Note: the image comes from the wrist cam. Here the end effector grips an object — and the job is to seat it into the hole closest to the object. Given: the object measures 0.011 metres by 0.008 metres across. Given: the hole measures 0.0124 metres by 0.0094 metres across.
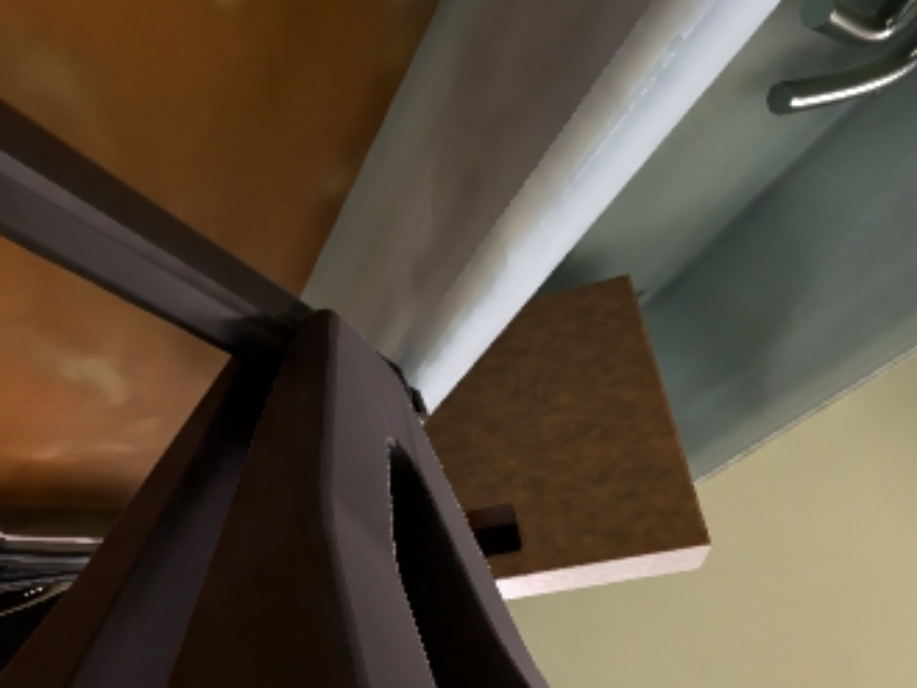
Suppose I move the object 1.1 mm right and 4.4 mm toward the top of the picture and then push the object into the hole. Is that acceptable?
Not yet. That move goes the wrong way. Tilt the object's tail end 12° right, pivoting on its leading end. Twist it 12° clockwise, as seen from its tail end. Shift the object 1.1 mm right and 4.4 mm toward the bottom of the picture. Then guide it straight in.
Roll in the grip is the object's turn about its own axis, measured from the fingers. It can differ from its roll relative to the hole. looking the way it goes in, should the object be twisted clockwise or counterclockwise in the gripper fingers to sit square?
clockwise
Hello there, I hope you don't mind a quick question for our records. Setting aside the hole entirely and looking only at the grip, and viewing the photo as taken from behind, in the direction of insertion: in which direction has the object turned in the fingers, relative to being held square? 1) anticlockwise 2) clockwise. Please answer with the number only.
1
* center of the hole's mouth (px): (486, 531)
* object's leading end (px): (386, 412)
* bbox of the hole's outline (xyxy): [451, 502, 522, 561]
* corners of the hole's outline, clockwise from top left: (451, 514), (512, 502), (522, 550), (459, 561)
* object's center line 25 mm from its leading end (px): (272, 348)
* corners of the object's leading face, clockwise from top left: (342, 406), (412, 366), (434, 419), (360, 459)
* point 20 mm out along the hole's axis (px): (466, 513)
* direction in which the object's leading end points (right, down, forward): [0.51, 0.31, 0.80]
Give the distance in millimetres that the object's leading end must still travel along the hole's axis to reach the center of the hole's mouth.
Unclear from nearly end-on: roughly 59 to 76 mm. A look from the side would help.
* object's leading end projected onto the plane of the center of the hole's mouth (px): (479, 509)
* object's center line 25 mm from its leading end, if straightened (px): (316, 339)
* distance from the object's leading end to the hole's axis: 4.6 mm
